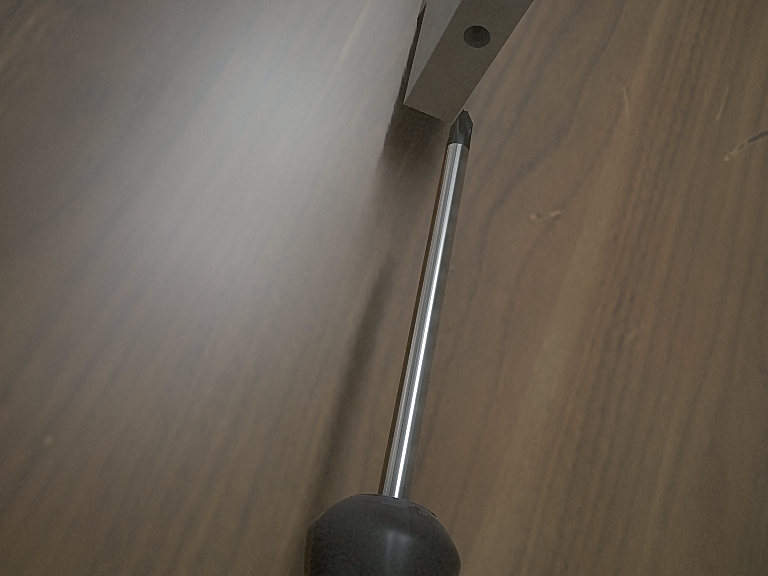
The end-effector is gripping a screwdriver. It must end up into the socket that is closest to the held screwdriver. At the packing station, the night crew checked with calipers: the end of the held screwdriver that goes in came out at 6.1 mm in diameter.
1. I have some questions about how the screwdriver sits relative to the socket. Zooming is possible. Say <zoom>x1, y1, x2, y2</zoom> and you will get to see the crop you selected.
<zoom>400, 0, 600, 200</zoom>
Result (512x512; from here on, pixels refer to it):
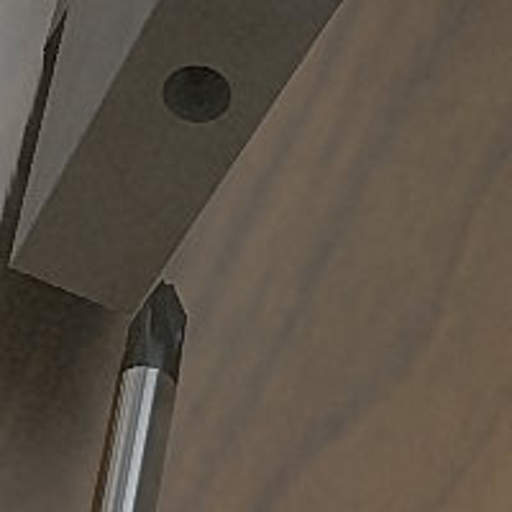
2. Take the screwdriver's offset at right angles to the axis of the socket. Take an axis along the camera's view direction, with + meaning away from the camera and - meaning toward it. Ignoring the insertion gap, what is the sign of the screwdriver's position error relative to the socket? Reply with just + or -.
+
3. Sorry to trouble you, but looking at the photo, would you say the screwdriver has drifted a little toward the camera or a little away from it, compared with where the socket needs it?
away
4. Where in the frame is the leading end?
[165, 286]
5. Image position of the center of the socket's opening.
[196, 94]
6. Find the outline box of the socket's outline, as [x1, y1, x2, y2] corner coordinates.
[162, 65, 231, 122]
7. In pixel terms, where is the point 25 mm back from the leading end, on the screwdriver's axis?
[129, 474]
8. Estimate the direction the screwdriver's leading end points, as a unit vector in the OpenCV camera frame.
[0.19, -0.84, 0.51]
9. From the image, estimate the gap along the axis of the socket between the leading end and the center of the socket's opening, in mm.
26.3 mm
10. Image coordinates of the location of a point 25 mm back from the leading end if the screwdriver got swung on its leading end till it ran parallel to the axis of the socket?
[132, 476]
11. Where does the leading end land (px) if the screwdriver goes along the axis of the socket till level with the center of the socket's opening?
[194, 112]
